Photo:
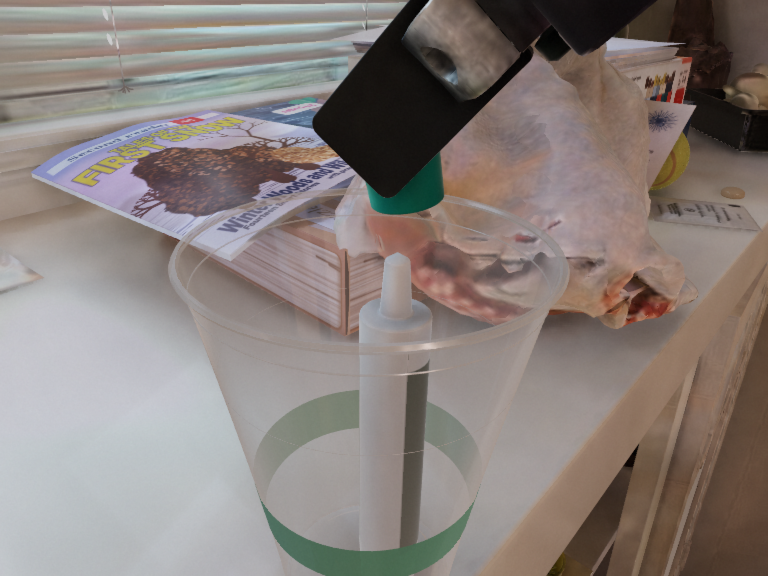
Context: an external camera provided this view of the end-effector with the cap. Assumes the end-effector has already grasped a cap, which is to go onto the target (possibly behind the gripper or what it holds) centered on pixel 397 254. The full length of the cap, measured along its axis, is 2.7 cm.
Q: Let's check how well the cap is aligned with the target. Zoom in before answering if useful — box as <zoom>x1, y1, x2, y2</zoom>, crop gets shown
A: <zoom>360, 170, 480, 290</zoom>
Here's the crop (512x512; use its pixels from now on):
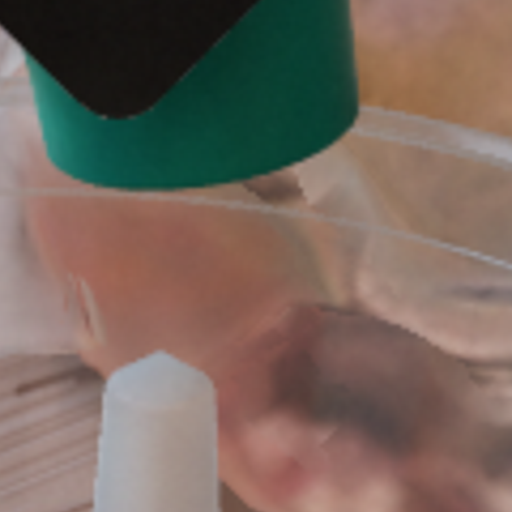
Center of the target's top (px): (160, 360)
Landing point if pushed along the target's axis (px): (195, 362)
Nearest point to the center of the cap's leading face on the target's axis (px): (168, 132)

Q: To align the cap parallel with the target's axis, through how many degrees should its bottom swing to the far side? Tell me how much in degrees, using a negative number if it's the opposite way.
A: 1
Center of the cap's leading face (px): (203, 134)
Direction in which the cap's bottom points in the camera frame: [0.17, 0.89, 0.42]
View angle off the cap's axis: 73°
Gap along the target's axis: 13.0 mm
